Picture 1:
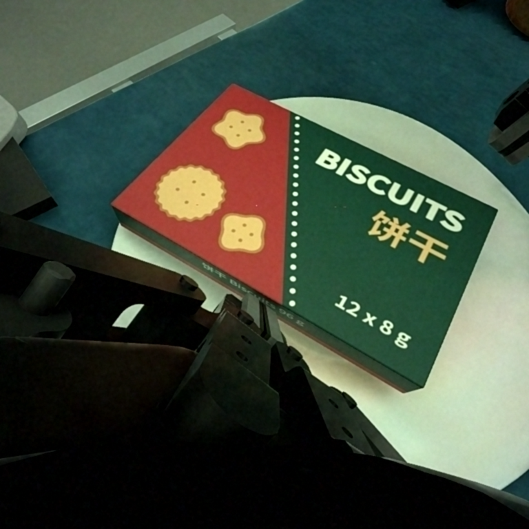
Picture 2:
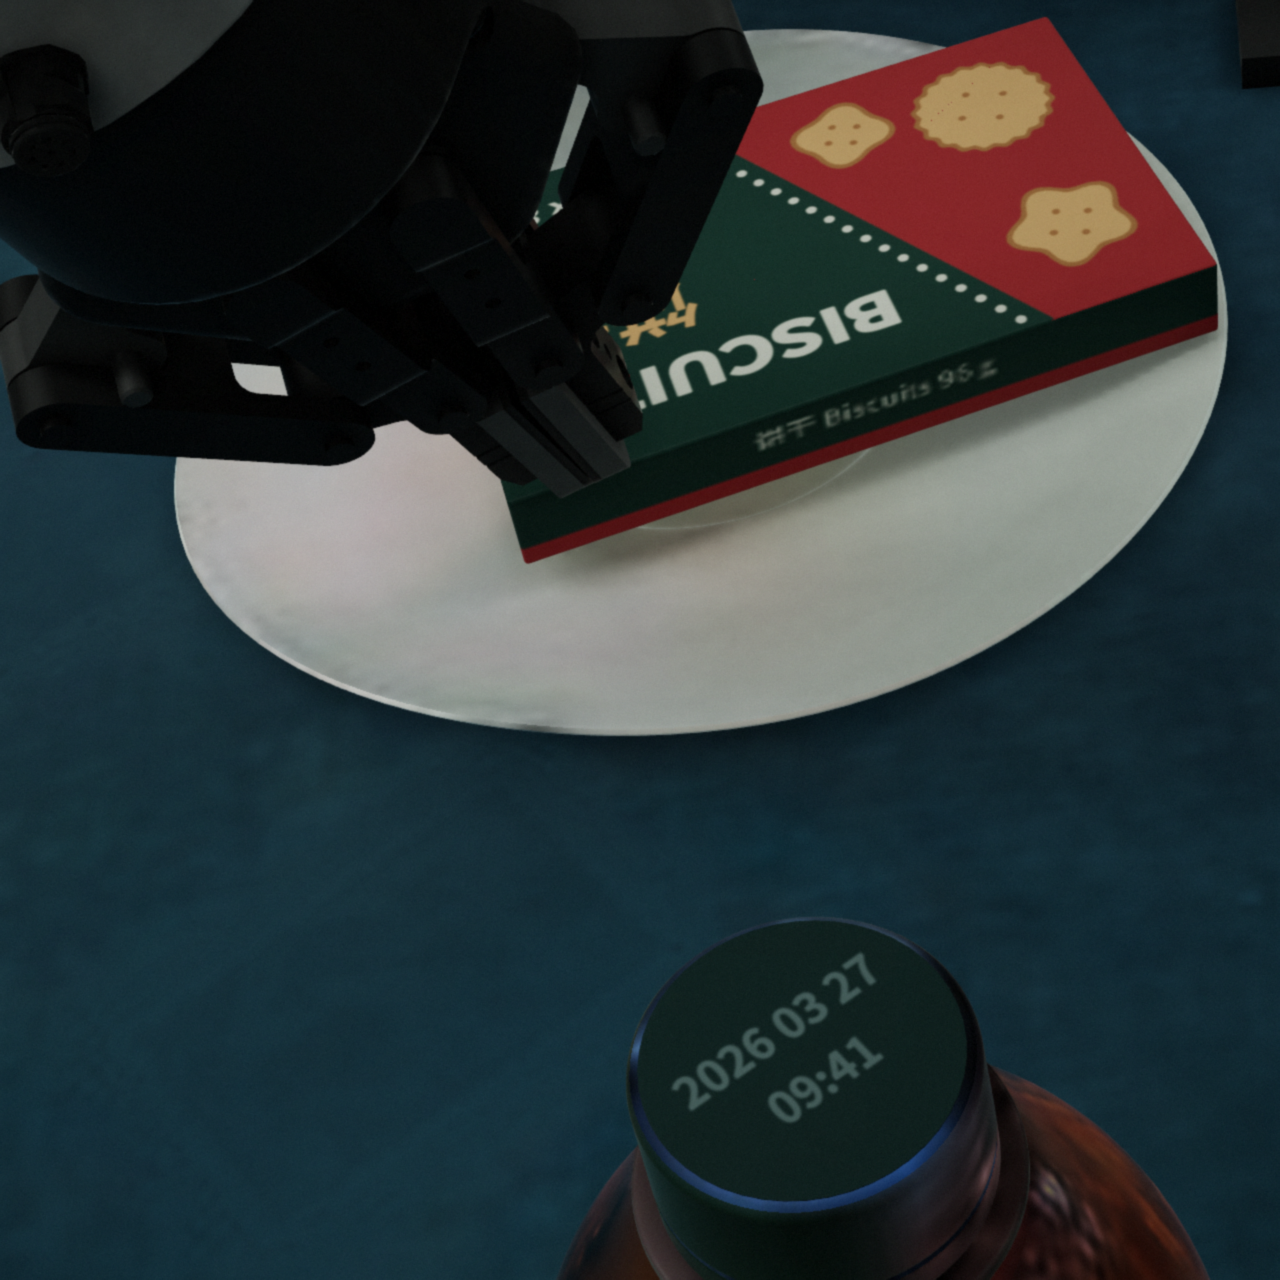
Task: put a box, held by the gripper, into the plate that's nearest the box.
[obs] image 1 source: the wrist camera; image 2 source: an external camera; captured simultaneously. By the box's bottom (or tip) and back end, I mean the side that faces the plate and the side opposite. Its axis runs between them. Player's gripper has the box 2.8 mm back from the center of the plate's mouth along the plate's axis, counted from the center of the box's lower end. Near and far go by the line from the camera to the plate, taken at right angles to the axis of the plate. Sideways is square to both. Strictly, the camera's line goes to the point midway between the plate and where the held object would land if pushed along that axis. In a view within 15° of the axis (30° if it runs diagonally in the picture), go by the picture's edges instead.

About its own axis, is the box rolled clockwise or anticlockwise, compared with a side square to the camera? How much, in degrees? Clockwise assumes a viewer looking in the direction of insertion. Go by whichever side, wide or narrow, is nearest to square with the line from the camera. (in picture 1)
10° clockwise
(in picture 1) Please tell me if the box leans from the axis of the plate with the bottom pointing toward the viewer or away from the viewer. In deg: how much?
1° toward
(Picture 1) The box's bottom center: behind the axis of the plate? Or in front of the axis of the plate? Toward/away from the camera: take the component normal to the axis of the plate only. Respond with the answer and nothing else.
behind
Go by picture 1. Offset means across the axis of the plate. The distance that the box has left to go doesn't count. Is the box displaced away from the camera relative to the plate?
Yes
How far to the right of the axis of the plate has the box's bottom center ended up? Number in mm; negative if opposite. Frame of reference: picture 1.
-26
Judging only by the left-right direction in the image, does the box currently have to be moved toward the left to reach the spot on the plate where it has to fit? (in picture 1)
No
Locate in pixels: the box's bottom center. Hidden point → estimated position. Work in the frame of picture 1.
(307, 227)
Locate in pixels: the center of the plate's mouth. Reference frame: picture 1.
(350, 264)
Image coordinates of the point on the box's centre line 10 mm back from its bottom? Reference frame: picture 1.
(311, 215)
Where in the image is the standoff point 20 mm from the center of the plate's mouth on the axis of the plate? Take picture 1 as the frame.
(364, 244)
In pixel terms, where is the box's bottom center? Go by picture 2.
(806, 306)
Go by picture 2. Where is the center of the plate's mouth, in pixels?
(681, 341)
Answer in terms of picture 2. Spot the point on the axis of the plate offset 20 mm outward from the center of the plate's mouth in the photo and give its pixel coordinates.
(664, 265)
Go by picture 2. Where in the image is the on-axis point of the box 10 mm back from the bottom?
(800, 268)
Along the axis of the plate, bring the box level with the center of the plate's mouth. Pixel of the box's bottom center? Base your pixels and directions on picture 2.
(808, 316)
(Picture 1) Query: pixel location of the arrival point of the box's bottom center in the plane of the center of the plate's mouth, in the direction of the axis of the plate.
(306, 230)
